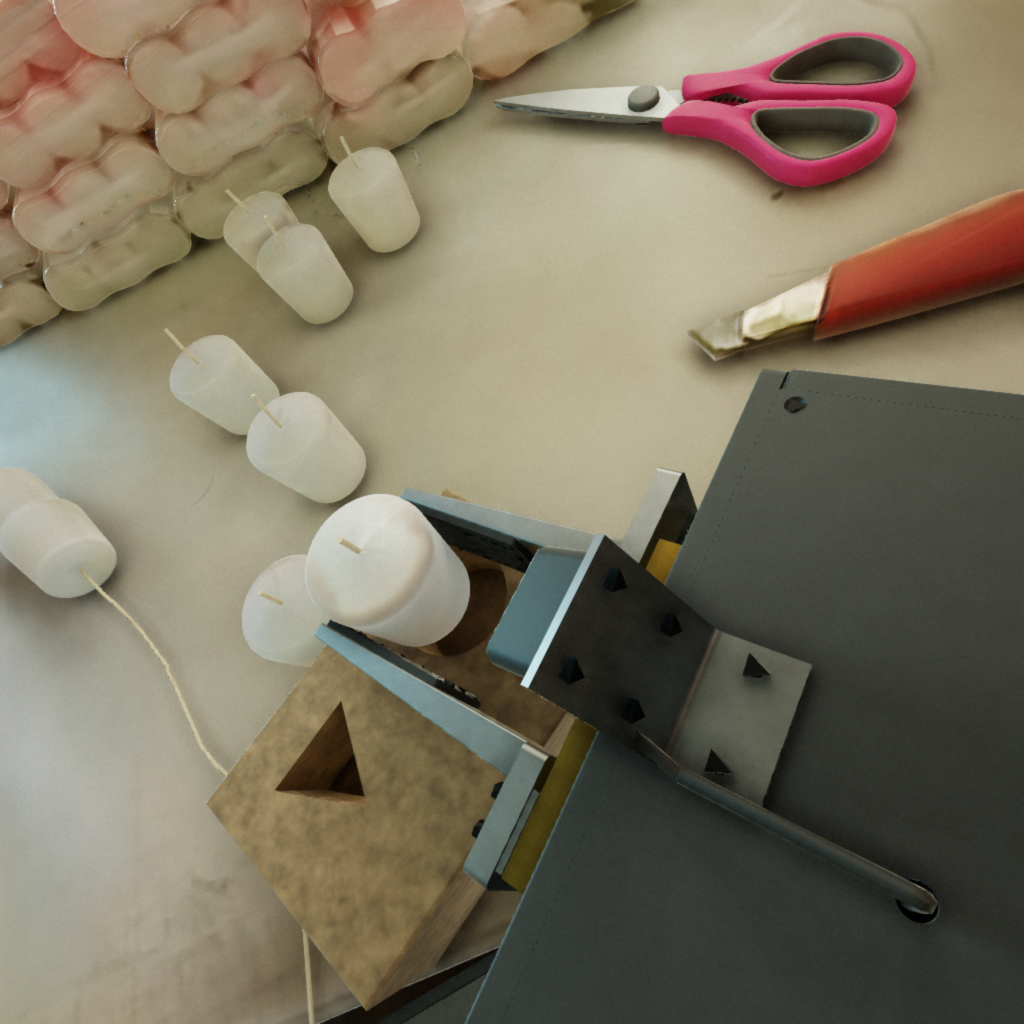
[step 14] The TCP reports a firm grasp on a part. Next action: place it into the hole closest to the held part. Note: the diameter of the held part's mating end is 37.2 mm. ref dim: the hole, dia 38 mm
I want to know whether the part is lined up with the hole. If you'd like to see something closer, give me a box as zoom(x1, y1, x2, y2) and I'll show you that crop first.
zoom(330, 510, 570, 750)
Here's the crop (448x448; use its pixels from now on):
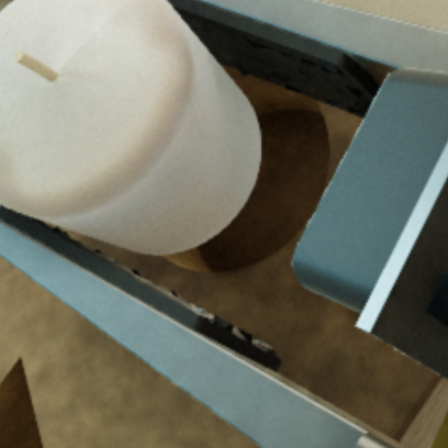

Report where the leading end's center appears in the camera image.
(175, 161)

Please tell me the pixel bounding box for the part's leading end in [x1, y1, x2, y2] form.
[89, 72, 264, 256]

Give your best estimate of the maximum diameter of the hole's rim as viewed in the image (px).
224 px

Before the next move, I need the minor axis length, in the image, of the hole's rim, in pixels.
194 px

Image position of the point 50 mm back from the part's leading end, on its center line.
(22, 55)

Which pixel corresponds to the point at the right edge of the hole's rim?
(329, 152)

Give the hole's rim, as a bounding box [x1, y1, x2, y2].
[124, 58, 329, 272]

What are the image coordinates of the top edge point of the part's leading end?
(181, 72)

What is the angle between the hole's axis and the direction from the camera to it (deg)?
28°

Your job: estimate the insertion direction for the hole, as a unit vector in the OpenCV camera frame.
[0.29, 0.39, 0.87]

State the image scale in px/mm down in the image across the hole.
5.6

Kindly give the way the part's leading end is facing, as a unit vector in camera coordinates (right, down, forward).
[0.29, 0.41, 0.86]

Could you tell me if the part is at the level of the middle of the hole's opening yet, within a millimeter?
yes

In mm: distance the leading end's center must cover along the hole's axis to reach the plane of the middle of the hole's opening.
1 mm

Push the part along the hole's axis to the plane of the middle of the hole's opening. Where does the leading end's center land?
(176, 162)

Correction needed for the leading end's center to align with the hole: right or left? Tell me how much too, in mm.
right, 9 mm

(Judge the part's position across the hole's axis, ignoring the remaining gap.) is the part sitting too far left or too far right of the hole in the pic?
too far left
